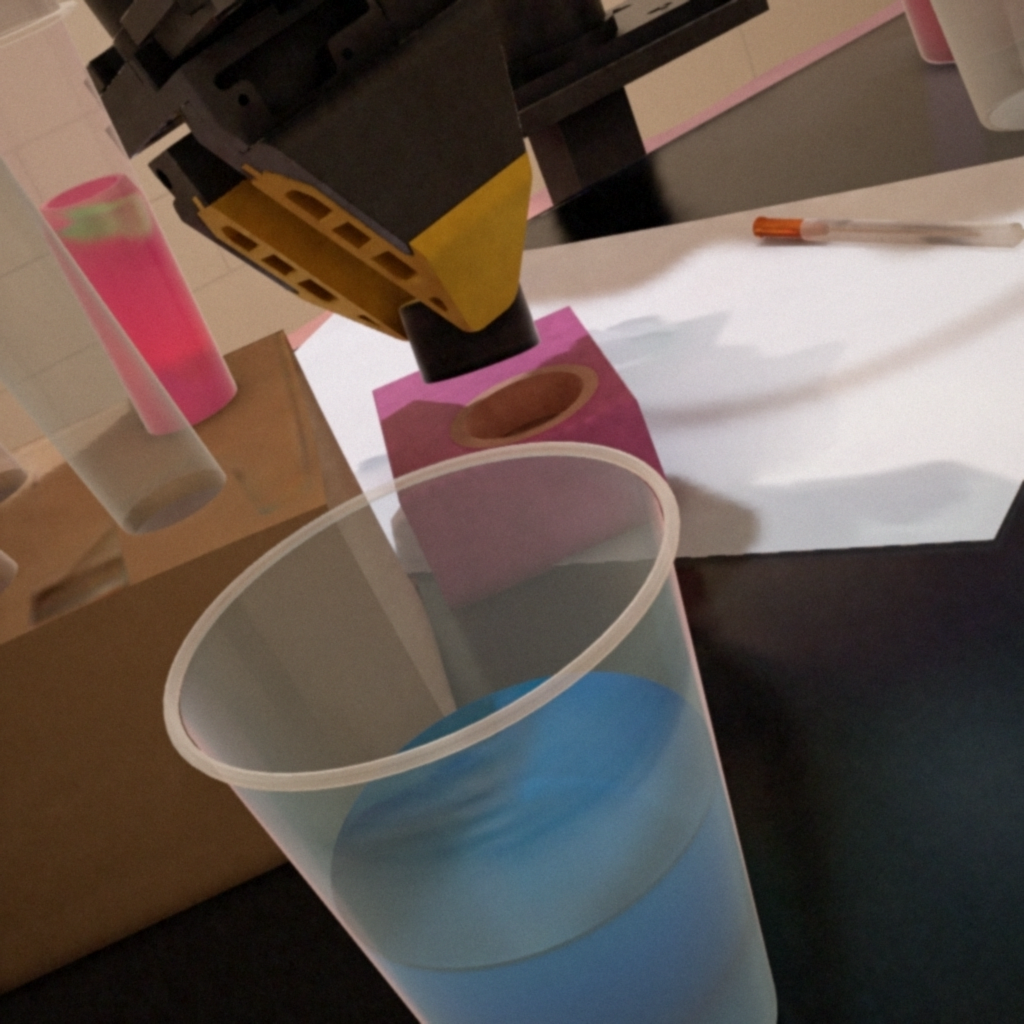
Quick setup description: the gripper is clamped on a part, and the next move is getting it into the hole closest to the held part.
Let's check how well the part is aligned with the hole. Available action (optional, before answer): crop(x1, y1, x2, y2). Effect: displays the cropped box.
crop(360, 180, 670, 490)
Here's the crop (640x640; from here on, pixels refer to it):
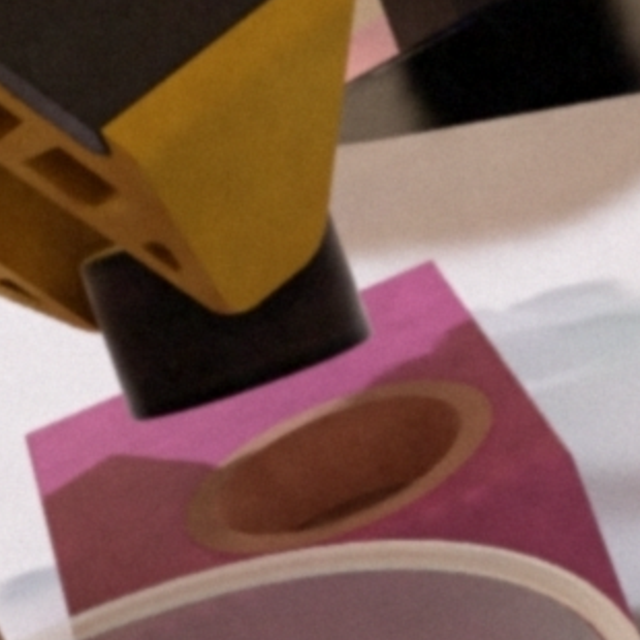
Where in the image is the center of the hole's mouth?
(337, 463)
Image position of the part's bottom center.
(252, 377)
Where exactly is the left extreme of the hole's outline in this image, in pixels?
(215, 514)
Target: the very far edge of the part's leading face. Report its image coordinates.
(247, 367)
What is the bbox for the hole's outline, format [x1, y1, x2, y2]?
[214, 396, 461, 534]
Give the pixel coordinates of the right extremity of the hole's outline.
(458, 412)
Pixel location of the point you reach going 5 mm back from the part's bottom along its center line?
(238, 337)
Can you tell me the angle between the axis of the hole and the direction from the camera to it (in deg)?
67°
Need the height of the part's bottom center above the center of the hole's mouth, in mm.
12.7 mm
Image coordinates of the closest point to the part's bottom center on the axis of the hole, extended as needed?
(299, 372)
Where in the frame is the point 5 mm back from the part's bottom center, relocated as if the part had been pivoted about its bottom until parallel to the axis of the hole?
(237, 340)
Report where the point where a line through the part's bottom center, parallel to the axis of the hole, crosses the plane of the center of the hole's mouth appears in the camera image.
(290, 467)
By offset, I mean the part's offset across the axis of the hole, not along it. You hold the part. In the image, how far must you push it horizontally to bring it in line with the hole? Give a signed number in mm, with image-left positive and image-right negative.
-5.3 mm
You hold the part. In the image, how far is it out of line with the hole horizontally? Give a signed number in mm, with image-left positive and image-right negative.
+5.3 mm
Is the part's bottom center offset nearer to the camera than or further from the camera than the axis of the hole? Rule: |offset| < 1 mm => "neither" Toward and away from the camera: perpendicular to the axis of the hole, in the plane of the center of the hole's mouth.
further
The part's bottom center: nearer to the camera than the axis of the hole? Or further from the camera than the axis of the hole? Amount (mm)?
further, 4.5 mm
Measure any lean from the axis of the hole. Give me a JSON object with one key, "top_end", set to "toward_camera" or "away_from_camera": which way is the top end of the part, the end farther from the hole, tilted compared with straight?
{"top_end": "away_from_camera"}
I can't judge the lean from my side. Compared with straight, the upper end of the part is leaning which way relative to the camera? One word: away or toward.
away
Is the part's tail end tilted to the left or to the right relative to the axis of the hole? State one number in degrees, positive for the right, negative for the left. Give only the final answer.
3
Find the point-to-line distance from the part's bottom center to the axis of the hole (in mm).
7.0 mm
